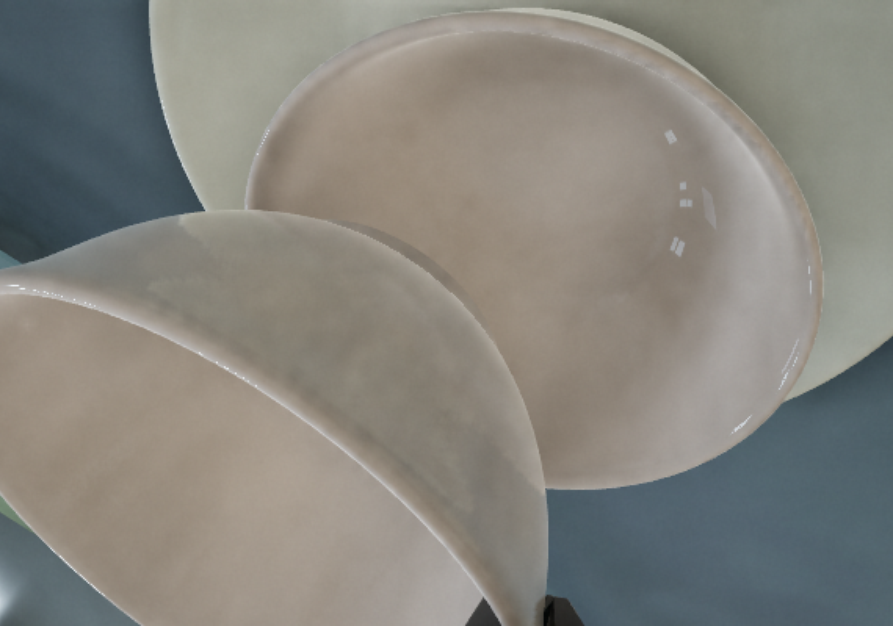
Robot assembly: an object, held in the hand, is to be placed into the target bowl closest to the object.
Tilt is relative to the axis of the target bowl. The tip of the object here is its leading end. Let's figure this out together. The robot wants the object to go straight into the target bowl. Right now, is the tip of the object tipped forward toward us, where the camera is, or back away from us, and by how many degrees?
Forward toward us, 9 degrees.

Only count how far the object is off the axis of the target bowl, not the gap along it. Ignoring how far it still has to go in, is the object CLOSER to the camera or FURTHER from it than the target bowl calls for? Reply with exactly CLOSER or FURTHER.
FURTHER

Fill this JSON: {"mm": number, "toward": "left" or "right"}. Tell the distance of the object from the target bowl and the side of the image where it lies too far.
{"mm": 20.5, "toward": "left"}

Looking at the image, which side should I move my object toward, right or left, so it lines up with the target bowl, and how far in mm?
Right, 20.5 mm

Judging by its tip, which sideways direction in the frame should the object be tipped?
Left
